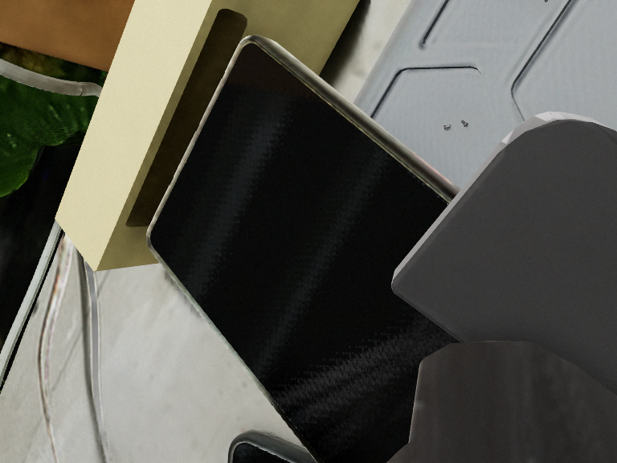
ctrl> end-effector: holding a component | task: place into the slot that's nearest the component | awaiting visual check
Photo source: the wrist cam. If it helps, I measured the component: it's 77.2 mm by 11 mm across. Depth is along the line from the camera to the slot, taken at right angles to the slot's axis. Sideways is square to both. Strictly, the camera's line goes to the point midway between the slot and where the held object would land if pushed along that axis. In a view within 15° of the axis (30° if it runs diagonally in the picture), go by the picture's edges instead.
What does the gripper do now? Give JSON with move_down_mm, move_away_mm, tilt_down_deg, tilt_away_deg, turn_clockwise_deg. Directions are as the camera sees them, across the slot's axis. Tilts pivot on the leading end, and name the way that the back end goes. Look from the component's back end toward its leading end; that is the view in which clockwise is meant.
{"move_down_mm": 0.2, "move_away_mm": 0.1, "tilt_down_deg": -1, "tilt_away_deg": 0, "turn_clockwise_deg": -1}
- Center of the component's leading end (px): (199, 144)
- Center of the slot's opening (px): (183, 129)
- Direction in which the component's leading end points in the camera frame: [-0.64, -0.64, 0.43]
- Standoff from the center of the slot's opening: 9 mm
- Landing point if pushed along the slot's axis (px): (183, 128)
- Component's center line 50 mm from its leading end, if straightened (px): (304, 247)
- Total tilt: 1 degree
